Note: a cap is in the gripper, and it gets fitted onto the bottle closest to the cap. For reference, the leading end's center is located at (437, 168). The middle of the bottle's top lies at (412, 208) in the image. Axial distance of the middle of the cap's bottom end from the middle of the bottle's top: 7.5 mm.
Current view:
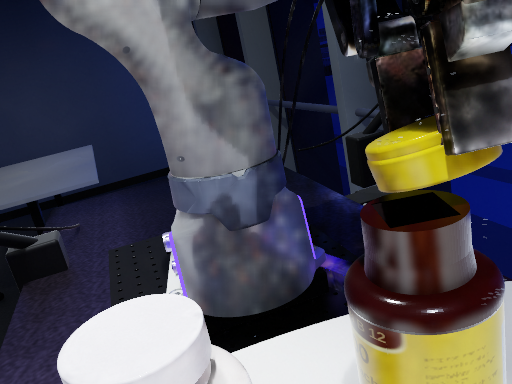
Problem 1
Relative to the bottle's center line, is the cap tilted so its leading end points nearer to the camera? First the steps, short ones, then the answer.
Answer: If it were straight, the cap would be seen about 71° from end-on
It's seen about 77° from end-on
Its rear end leans 77 - 71 = 6° further from the camera, so its leading end points nearer to the camera
=> yes
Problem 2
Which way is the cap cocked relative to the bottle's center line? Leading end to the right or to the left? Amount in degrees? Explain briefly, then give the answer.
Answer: Leading end at (437, 168)
10 mm back along its center line: (427, 140)
If it were straight, that would be at (434, 139)
The difference has a component of 7.6 px to the left
At about 3.28 px/mm, that's 7.6 / 3.28 = 2.3 mm
Its rear end leans asin(2.3 / 10) = 13° that way, so its leading end points to the right
=> right, 13°
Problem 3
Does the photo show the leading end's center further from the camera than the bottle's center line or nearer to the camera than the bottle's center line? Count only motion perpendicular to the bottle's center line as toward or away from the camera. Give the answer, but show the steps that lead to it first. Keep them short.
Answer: Leading end at (437, 168), bottle at (412, 208)
Gap along the axis ≈ 7.5 mm
Pushed straight on, it lands at (438, 189)
Its miss has a component of 17.2 px further from the camera
Scale that way ≈ 1.16 px/mm
Offset = 17.2 / 1.16 = 14.8 mm
=> further
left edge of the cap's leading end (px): (378, 187)
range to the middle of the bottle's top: 15.5 cm
